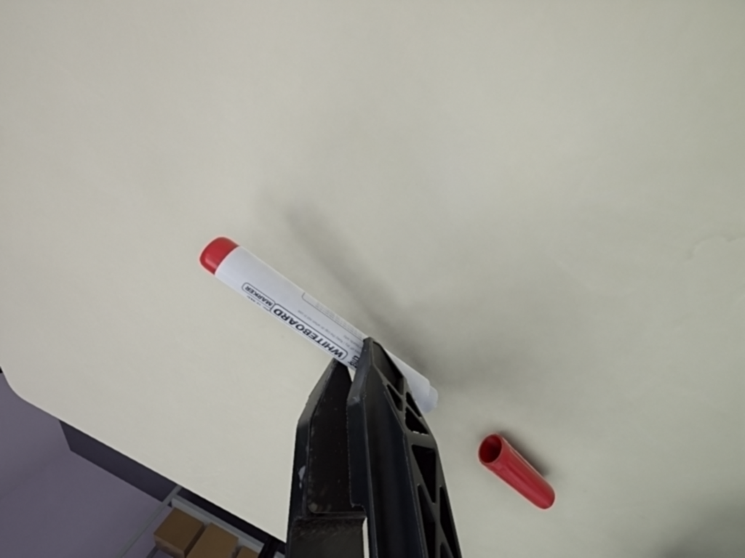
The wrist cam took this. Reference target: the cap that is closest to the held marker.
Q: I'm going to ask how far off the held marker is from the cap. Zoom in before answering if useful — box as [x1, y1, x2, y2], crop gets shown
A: [390, 360, 530, 500]
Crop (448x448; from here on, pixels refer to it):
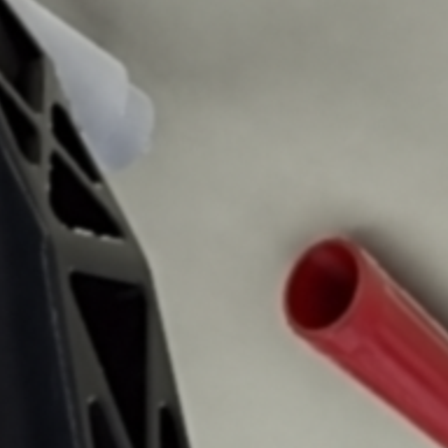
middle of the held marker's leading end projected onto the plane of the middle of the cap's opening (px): (328, 305)
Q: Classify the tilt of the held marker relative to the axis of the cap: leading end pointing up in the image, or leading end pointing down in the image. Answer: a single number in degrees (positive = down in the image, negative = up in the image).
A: -5
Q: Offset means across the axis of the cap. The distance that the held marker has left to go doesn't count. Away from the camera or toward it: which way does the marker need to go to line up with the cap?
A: away
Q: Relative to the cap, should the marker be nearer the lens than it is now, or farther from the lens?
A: Farther
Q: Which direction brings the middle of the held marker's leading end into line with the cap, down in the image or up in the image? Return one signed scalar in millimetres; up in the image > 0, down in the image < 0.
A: 1
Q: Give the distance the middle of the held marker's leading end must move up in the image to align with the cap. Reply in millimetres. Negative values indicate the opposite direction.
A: 1
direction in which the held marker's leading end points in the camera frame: [0.77, 0.60, 0.20]
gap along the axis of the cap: 35 mm
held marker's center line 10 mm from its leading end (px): (94, 110)
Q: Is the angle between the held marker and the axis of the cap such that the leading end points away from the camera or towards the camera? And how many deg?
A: 8° away
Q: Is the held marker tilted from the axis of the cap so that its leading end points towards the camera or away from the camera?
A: away
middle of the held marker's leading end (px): (147, 147)
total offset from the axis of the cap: 3 mm
